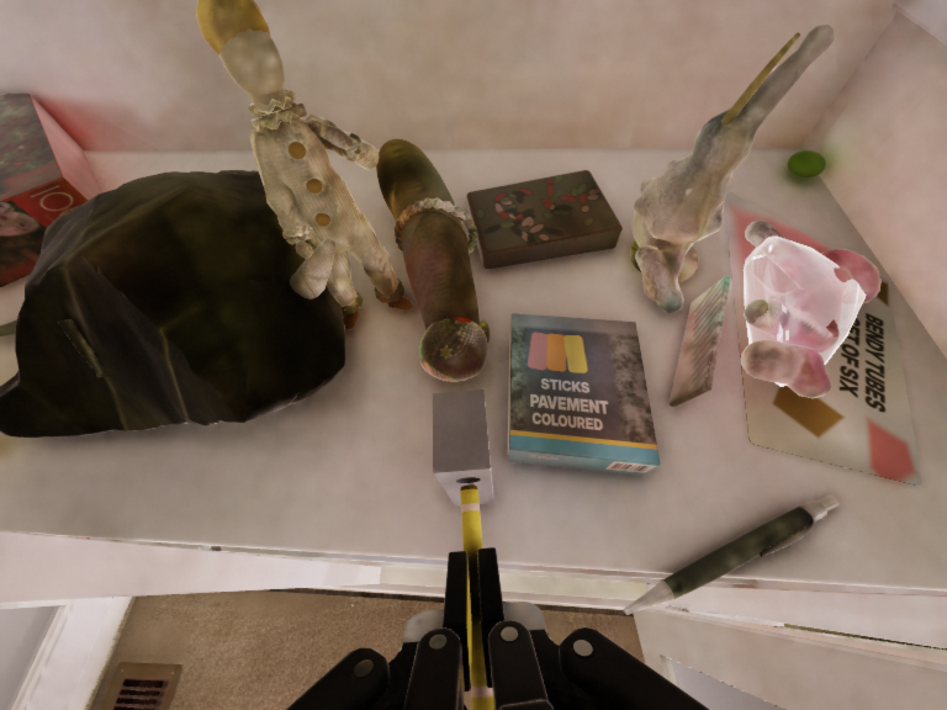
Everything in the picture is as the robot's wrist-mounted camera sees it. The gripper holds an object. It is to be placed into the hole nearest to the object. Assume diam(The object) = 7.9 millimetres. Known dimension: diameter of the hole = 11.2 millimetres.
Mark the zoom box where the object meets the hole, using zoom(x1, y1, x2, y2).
zoom(400, 430, 530, 560)
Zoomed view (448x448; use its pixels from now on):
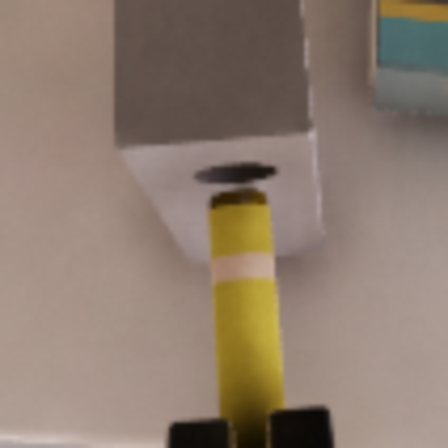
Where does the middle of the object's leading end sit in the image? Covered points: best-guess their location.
[237, 194]
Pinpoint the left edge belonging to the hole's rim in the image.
[192, 176]
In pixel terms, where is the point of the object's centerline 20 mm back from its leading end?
[249, 369]
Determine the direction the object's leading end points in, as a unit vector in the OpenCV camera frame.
[-0.08, -0.85, 0.52]
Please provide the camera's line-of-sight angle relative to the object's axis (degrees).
78°
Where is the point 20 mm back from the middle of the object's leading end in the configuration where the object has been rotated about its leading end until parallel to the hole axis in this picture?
[247, 369]
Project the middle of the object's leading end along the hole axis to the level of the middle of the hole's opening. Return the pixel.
[236, 170]
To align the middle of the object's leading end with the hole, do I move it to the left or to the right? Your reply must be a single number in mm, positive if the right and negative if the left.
-0.1
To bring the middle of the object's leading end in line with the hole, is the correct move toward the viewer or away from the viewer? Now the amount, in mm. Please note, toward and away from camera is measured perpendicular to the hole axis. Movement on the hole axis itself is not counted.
Hard to tell from this view: somewhere between 1.0 mm toward and 10.0 mm away. I'd look again from closer, or from another side.
